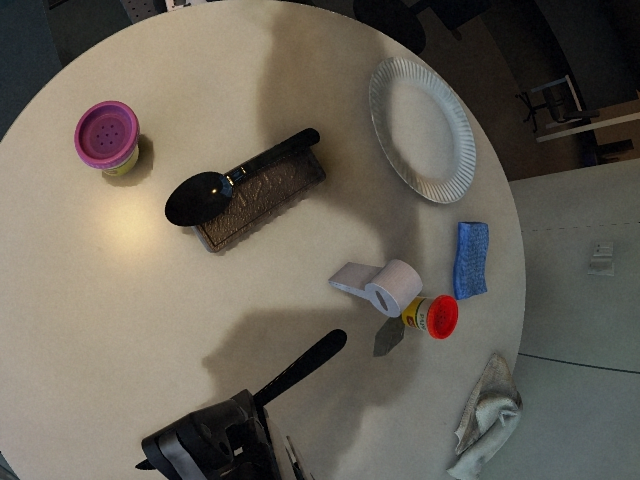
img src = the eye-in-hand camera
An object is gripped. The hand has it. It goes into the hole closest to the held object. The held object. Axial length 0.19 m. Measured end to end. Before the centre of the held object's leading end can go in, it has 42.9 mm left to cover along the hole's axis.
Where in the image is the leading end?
x=345, y=333
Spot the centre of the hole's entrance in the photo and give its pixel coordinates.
x=381, y=300
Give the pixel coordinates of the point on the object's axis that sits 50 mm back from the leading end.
x=291, y=375
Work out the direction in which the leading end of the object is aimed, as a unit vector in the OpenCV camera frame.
[0.77, -0.52, 0.38]
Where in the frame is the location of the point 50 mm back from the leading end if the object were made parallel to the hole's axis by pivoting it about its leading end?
x=295, y=379
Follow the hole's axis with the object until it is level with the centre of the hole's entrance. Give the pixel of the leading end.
x=383, y=295
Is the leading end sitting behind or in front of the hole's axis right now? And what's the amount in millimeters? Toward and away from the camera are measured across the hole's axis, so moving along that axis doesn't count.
in front, 9.4 mm
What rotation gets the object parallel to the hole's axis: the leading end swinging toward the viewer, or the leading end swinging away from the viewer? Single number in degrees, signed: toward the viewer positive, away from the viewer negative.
0
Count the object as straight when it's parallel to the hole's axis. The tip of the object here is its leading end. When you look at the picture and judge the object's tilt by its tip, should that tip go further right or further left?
The tip should go further left.
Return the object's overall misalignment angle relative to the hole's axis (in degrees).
4°
